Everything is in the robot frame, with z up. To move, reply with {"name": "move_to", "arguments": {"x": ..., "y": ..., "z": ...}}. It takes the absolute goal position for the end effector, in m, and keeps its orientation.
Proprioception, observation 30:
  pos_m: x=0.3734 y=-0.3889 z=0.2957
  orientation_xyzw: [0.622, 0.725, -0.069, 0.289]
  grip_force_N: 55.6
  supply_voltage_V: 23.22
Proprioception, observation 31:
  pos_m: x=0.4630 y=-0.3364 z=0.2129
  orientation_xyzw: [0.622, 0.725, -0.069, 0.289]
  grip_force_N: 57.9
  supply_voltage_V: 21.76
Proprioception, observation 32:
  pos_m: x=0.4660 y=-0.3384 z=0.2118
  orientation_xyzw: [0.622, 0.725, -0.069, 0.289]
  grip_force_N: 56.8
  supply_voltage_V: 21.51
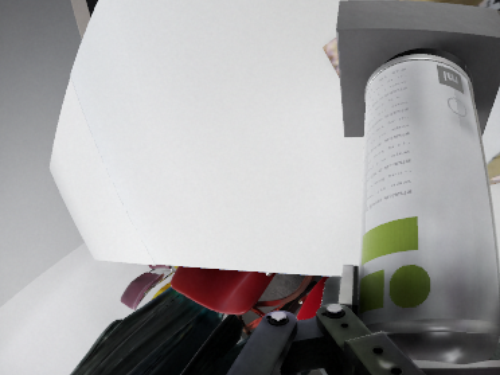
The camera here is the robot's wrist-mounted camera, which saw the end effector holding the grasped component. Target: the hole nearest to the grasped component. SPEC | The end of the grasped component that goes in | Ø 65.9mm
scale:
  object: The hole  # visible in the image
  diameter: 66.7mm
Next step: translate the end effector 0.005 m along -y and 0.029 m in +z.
{"name": "move_to", "arguments": {"x": 0.4660, "y": -0.3434, "z": 0.2408}}
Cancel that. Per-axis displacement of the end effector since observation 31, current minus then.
x=0.0030 y=-0.0020 z=-0.0011
